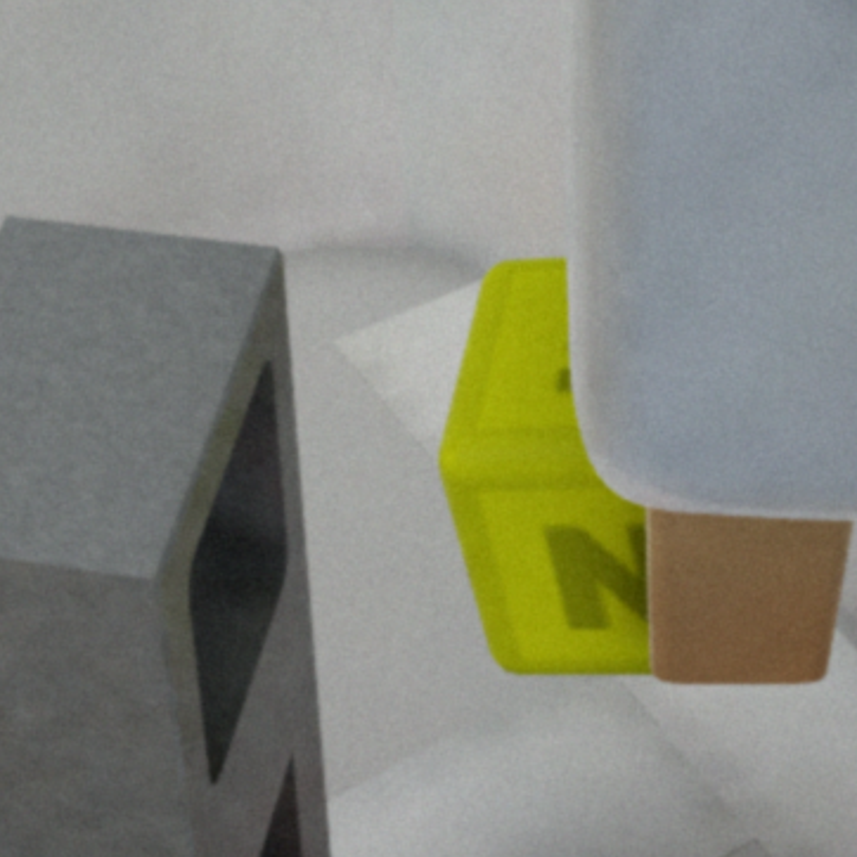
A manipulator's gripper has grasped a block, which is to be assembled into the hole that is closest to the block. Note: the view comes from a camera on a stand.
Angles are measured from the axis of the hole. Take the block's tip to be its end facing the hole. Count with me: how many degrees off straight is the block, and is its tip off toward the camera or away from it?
6.5 degrees, away from the camera.
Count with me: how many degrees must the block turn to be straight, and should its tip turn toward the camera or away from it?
6.5 degrees, toward the camera.
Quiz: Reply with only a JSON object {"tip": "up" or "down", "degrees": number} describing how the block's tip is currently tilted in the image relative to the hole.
{"tip": "down", "degrees": 8.4}
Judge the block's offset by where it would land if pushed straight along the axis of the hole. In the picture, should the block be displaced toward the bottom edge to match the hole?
Yes
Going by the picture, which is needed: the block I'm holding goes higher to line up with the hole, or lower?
lower
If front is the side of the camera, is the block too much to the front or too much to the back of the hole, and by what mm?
Too much to the front, 8 mm.
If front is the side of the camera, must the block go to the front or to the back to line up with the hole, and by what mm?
To the back, 8 mm.
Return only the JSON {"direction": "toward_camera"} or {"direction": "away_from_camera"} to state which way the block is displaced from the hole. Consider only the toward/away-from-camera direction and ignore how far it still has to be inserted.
{"direction": "toward_camera"}
